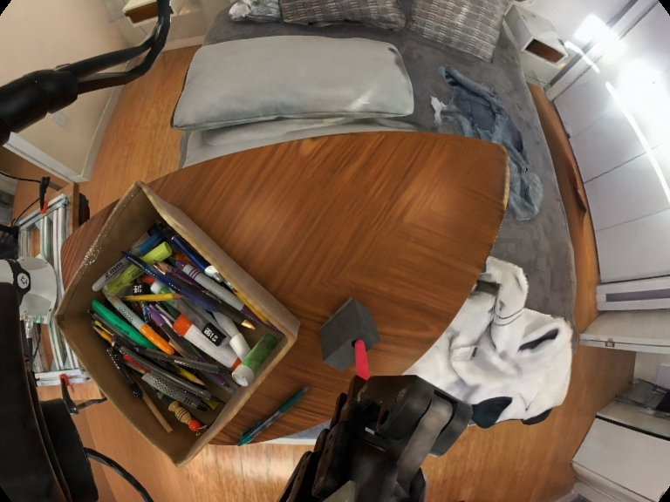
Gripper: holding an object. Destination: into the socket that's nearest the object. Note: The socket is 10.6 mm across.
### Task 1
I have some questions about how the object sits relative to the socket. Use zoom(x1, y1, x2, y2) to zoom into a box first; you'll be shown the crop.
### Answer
zoom(310, 300, 410, 400)
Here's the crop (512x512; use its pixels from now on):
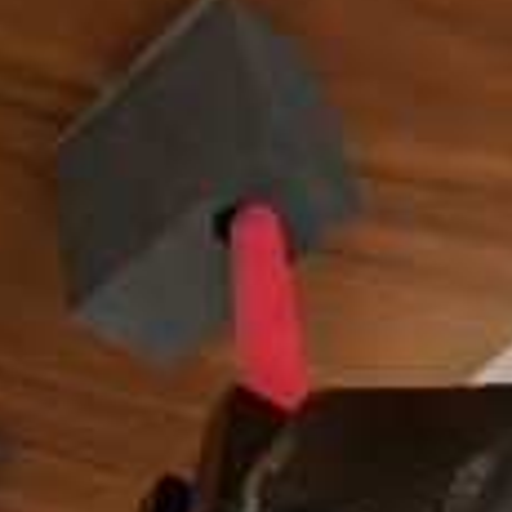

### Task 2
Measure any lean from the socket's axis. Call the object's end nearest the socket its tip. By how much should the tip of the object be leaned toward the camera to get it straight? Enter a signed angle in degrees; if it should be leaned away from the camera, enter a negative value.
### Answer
12.3°

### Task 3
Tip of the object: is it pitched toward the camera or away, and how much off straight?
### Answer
Away, 12.3°

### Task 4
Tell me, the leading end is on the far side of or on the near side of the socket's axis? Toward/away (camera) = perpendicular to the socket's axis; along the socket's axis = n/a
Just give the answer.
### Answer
near side

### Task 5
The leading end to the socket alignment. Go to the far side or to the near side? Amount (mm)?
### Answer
far side, 3.3 mm

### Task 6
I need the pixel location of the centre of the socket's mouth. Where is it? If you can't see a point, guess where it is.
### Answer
(240, 223)

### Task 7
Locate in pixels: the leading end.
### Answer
(253, 218)

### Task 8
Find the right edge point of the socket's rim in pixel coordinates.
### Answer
(267, 216)

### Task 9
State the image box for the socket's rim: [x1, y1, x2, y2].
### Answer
[212, 202, 267, 244]

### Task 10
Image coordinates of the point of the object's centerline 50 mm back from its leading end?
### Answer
(271, 373)

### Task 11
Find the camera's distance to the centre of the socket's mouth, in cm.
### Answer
27.5 cm

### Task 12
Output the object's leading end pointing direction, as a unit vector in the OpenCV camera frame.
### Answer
[0.02, -0.19, 0.98]

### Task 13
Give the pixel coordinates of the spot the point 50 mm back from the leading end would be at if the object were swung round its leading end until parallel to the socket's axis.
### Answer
(306, 415)

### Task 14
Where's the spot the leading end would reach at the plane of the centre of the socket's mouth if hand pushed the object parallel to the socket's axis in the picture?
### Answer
(250, 207)

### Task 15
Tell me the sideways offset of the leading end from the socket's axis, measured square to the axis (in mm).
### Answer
4.2 mm
